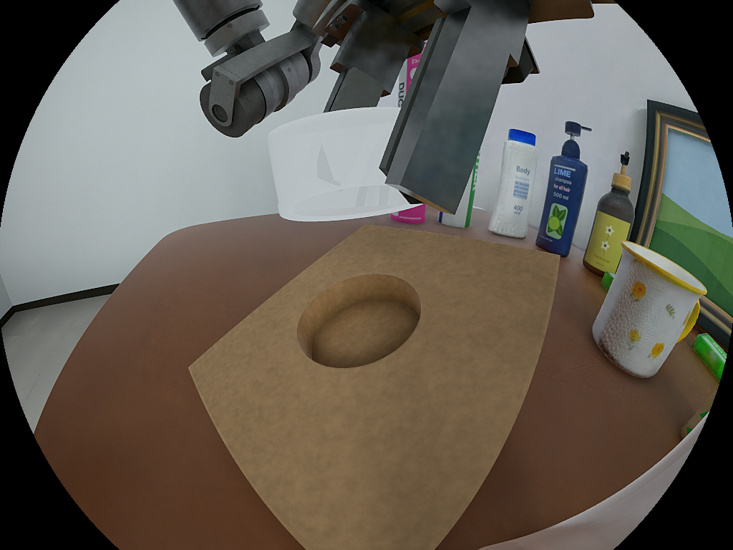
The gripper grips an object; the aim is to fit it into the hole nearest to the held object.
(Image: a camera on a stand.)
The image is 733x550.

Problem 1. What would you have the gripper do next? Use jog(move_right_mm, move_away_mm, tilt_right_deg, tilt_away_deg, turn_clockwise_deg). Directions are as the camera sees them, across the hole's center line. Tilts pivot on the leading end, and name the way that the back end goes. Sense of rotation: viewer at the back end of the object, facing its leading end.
jog(-10.9, -3.6, -10, -4, 0)
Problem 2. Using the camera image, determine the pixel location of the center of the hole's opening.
[356, 313]
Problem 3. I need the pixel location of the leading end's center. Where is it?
[356, 197]
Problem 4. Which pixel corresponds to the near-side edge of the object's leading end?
[372, 216]
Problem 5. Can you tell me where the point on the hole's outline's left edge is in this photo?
[296, 332]
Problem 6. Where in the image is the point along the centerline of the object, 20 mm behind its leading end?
[346, 121]
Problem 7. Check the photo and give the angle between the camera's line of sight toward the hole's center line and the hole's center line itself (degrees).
49 deg
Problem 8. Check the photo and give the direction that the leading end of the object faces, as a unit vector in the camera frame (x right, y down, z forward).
[0.11, 0.87, 0.48]
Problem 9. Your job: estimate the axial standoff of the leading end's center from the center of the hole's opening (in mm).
34 mm
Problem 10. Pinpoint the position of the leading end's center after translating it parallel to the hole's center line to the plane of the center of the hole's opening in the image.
[385, 295]
